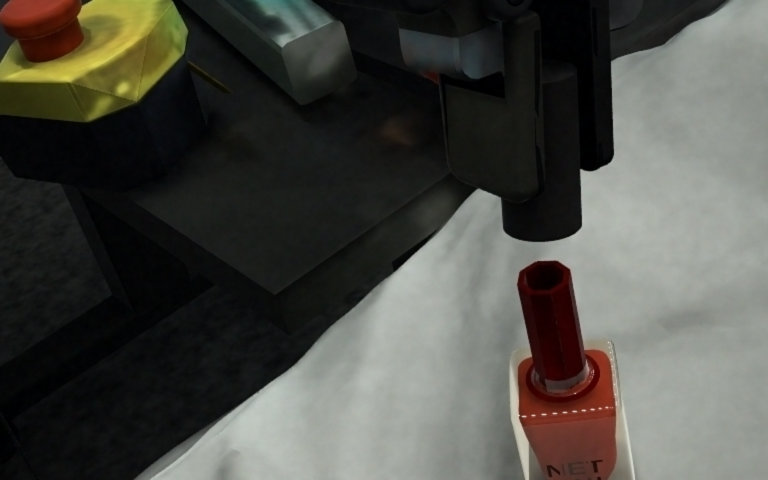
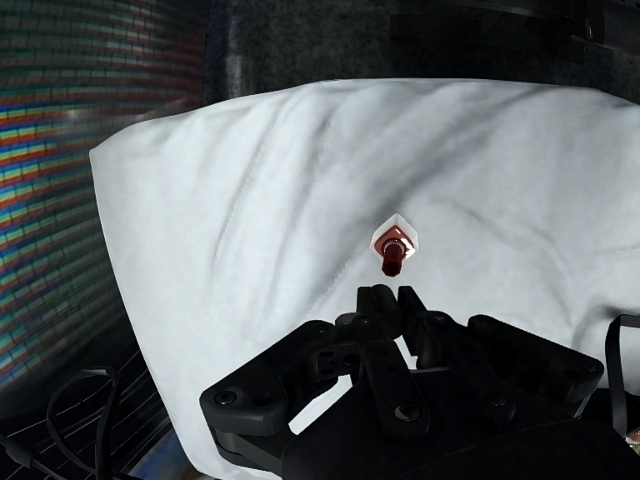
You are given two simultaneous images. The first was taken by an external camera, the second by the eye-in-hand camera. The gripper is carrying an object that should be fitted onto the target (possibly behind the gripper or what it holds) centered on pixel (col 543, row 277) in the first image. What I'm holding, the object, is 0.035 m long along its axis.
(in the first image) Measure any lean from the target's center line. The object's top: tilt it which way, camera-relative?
Toward the camera.
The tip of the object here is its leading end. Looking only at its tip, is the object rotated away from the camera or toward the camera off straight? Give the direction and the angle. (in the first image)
Toward the camera, 14°
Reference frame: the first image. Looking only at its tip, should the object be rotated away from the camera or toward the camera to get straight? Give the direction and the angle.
Away from the camera, 14°
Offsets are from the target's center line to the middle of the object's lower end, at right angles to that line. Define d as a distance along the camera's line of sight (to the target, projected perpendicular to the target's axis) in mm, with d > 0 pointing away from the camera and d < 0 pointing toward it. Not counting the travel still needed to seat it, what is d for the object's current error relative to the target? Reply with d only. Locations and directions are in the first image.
-10.2
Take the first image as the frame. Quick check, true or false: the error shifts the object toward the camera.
True
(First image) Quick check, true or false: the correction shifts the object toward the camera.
False
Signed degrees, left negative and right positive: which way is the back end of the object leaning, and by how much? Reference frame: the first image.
+7°
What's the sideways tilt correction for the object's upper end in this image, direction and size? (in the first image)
Left, 7°
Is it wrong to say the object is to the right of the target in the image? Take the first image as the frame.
No
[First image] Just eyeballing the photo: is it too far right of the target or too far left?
It's too far right.
